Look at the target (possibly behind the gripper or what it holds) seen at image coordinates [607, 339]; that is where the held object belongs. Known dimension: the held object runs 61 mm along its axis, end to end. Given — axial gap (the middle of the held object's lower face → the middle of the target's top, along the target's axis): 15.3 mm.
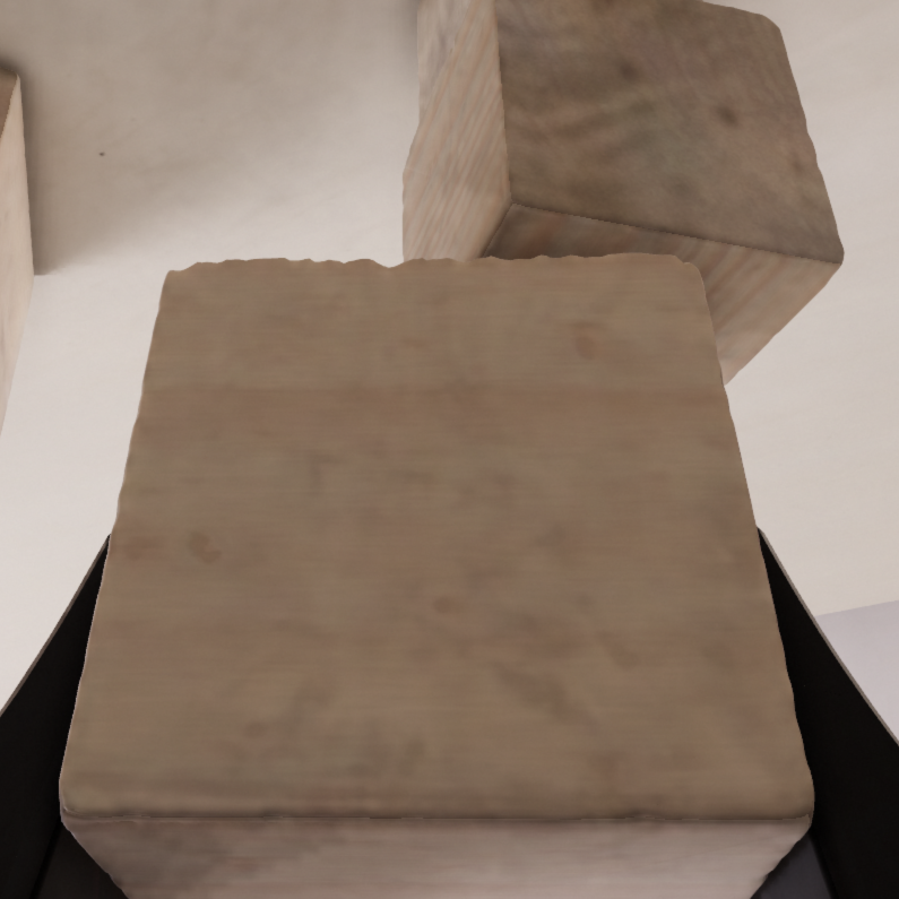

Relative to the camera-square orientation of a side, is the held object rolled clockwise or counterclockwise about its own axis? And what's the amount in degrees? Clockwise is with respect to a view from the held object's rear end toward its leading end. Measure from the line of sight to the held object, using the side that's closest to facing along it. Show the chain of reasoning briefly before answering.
Across its leading end, its midline runs from [205, 411] to [660, 407]
Square to the camera, that would run from [205, 410] to [659, 408]
So it's rolled about 1° counterclockwise
=> counterclockwise, 1°

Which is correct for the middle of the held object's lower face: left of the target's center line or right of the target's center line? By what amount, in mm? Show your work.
Leading end at [431, 409], target at [607, 339]
Gap along the axis ≈ 15.3 mm
Pushed straight on, it lands at [429, 315]
Its miss has a component of 176.2 px left
Scale that way ≈ 6.99 px/mm
Offset = 176.2 / 6.99 = 25.2 mm
=> left, 25.2 mm

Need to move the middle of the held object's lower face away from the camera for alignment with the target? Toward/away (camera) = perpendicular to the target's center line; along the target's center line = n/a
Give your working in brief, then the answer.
Leading end at [431, 409], target at [607, 339]
Gap along the axis ≈ 15.3 mm
Pushed straight on, it lands at [429, 315]
Its miss has a component of 37.4 px toward the camera
Scale that way ≈ 3.83 px/mm
Offset = 37.4 / 3.83 = 9.8 mm
=> yes

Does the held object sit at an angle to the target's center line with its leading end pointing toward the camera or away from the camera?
away

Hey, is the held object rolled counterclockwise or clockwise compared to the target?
counterclockwise

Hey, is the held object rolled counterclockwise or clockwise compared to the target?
counterclockwise

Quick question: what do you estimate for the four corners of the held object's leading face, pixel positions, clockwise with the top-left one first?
[161, 257], [698, 249], [631, 522], [238, 524]

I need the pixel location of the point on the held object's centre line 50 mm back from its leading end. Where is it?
[433, 798]

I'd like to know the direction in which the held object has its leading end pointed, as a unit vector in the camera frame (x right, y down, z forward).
[0.01, -0.76, 0.64]

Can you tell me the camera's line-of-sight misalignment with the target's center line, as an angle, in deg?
58°

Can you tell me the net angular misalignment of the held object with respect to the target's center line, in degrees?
6°

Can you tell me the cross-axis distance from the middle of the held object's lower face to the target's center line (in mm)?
27.0 mm
